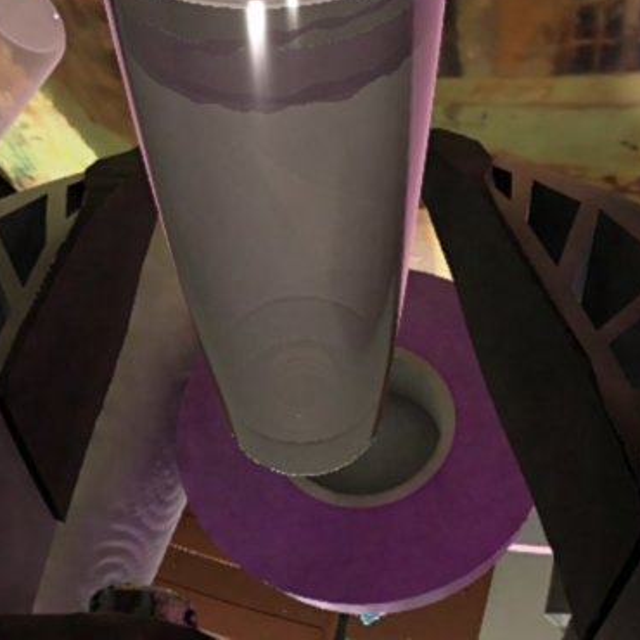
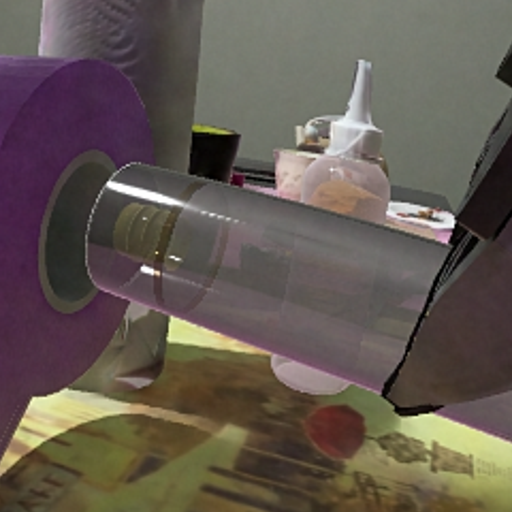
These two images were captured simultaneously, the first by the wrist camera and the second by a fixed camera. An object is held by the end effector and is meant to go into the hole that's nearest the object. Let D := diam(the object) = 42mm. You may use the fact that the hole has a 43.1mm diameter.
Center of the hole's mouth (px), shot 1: [361, 421]
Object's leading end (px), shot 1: [303, 403]
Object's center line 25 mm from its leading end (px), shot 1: [301, 367]
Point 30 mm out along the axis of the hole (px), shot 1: [348, 381]
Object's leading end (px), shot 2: [126, 228]
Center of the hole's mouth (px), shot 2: [85, 232]
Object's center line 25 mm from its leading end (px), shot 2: [195, 249]
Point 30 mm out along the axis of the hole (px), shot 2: [177, 253]
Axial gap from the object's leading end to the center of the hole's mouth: 6.3 mm
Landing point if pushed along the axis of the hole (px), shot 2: [108, 224]
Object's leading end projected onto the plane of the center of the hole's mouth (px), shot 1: [307, 411]
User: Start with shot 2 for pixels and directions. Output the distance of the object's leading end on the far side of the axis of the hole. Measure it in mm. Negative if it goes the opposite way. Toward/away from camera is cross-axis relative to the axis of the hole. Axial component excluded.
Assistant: +14.6
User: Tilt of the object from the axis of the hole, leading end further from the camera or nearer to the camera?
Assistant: Further
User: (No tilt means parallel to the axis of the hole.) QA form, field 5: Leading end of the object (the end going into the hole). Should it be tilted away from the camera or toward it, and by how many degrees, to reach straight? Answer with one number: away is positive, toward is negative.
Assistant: -7°
